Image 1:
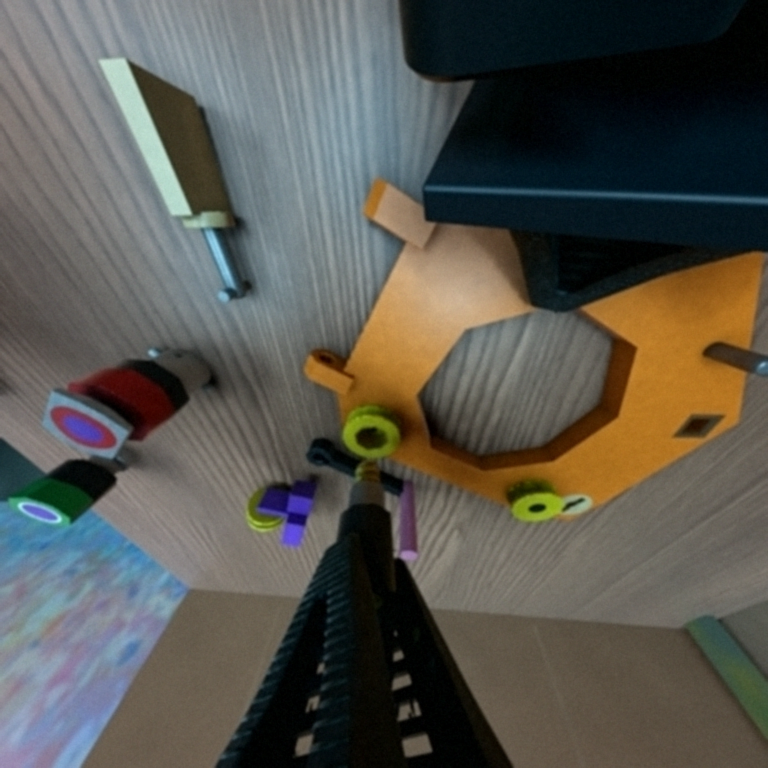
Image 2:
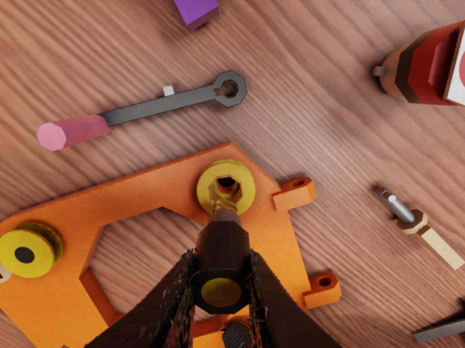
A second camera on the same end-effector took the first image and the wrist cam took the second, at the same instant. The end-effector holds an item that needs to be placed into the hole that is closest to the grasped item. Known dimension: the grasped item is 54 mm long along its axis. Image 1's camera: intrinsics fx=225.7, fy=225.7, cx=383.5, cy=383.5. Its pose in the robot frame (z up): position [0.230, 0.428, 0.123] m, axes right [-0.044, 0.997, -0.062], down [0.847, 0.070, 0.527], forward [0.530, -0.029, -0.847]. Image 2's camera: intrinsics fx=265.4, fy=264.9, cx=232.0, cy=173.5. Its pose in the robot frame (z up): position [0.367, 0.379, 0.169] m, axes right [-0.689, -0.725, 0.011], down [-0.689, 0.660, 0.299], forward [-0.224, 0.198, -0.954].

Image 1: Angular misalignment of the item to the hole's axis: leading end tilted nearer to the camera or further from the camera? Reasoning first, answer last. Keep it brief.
Leading end at [368, 466]
30 mm back along its center line: [365, 524]
If it were straight, that would be at [359, 527]
The difference has a component of 3.4 px nearer to the camera
At about 1.26 px/mm, that's 3.4 / 1.26 = 2.7 mm
Its rear end leans asin(2.7 / 30) = 5° that way, so its leading end points further from the camera
Answer: further
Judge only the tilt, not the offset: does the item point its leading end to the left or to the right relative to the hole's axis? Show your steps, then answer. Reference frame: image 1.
Leading end at [368, 466]
30 mm back along its center line: [365, 524]
If it were straight, that would be at [359, 527]
The difference has a component of 6.2 px to the right
At about 2.47 px/mm, that's 6.2 / 2.47 = 2.5 mm
Its rear end leans asin(2.5 / 30) = 5° that way, so its leading end points to the left
Answer: left
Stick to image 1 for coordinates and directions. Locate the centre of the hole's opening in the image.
[371, 439]
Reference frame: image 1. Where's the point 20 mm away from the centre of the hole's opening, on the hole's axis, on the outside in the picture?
[367, 467]
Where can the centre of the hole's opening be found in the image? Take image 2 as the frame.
[226, 191]
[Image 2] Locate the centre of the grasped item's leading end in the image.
[225, 206]
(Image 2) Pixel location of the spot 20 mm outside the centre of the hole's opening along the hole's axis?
[225, 206]
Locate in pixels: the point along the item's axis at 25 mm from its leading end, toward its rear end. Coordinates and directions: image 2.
[223, 237]
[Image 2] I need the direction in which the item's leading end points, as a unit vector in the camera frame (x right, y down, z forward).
[0.00, -0.41, 0.91]
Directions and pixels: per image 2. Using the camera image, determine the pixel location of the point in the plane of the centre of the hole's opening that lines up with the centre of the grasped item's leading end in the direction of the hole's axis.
[225, 192]
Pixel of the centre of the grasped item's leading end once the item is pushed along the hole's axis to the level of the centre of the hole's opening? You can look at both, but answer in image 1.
[371, 439]
